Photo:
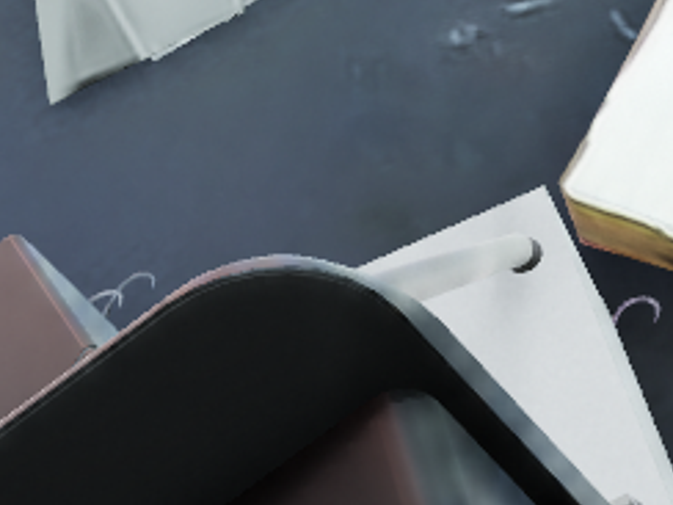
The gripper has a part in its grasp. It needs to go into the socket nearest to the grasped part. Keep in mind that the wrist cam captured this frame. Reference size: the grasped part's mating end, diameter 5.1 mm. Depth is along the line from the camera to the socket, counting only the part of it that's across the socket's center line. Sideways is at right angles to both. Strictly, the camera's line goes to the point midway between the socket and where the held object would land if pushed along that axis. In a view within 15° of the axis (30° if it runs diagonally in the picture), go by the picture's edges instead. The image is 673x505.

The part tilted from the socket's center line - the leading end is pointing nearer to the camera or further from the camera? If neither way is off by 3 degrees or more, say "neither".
Further
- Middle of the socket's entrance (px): (522, 255)
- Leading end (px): (516, 249)
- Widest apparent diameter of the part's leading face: 33 px
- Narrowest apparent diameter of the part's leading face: 32 px
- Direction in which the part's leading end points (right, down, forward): [0.15, 0.03, 0.99]
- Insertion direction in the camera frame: [0.27, 0.56, 0.78]
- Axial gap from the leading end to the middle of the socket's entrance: 2.0 mm
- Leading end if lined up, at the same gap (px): (519, 248)
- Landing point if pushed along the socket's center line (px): (520, 255)
